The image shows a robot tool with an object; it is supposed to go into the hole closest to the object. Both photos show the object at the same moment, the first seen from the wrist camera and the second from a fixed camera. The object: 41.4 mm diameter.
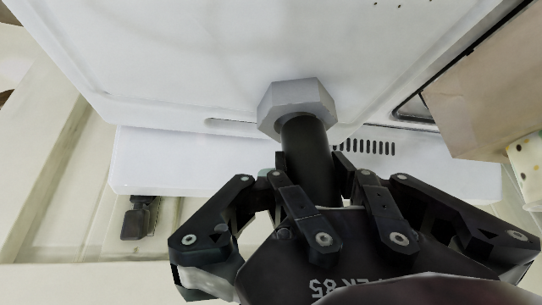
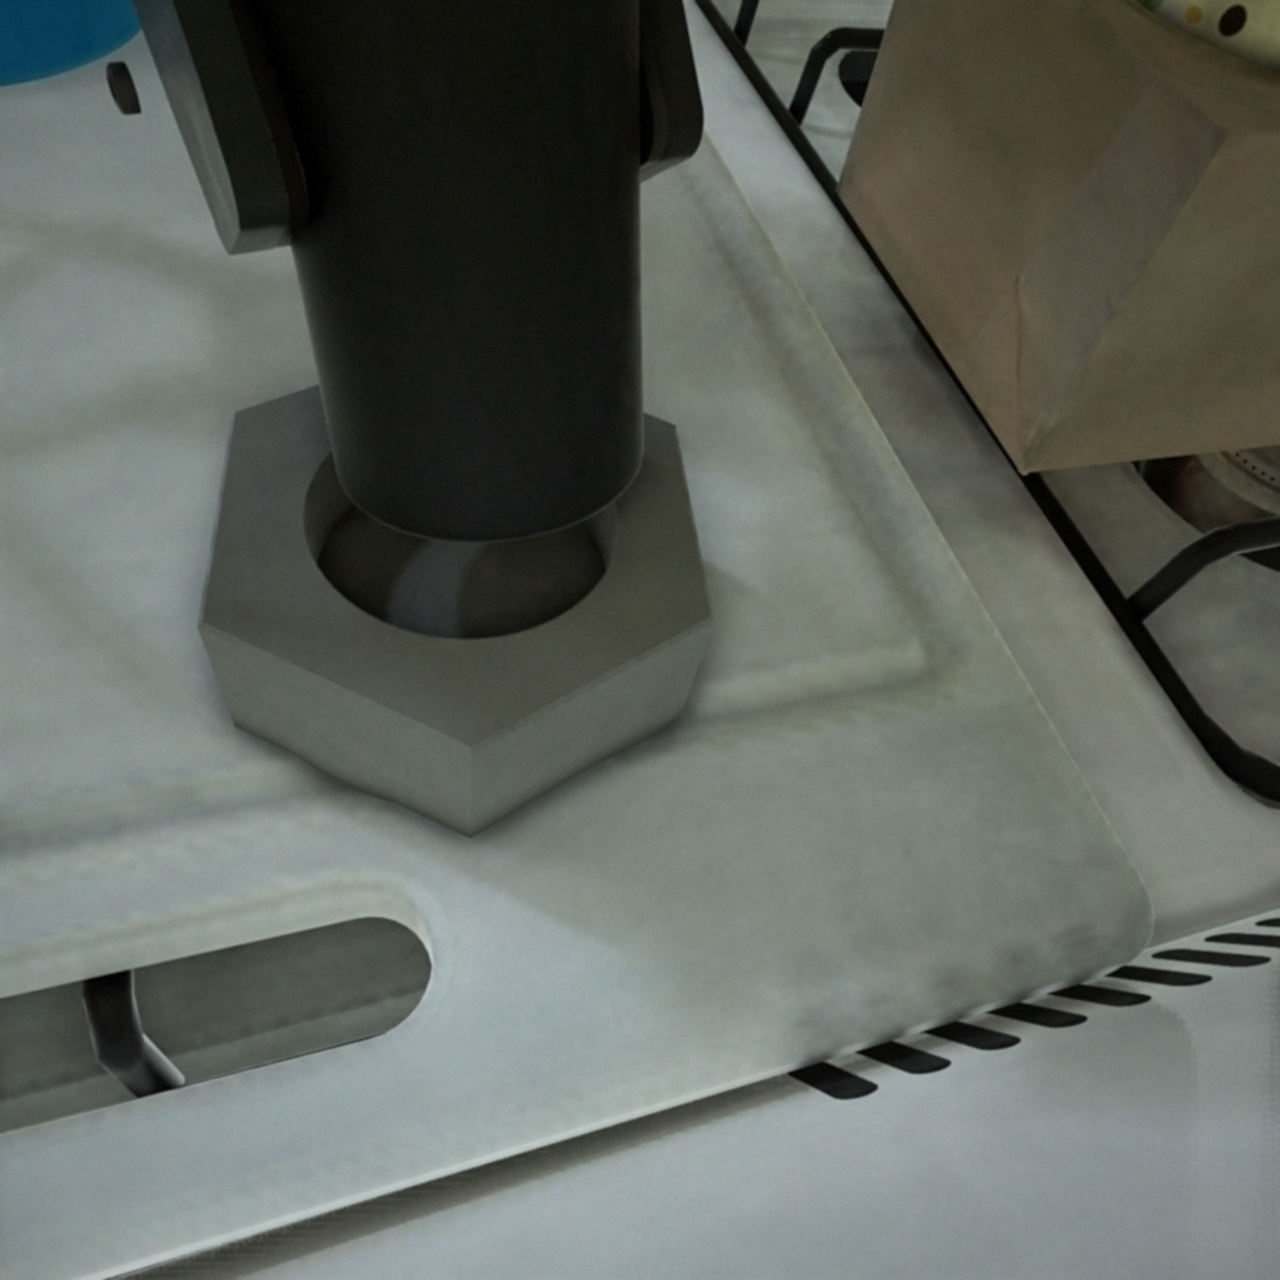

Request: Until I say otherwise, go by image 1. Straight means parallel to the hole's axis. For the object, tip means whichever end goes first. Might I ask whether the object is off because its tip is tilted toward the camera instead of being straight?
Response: No
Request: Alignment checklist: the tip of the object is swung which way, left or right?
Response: left
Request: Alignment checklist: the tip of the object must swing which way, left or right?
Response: right
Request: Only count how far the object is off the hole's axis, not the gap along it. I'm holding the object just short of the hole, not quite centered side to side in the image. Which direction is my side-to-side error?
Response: Rightward.
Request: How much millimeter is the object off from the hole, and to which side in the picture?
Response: 5 mm to the right
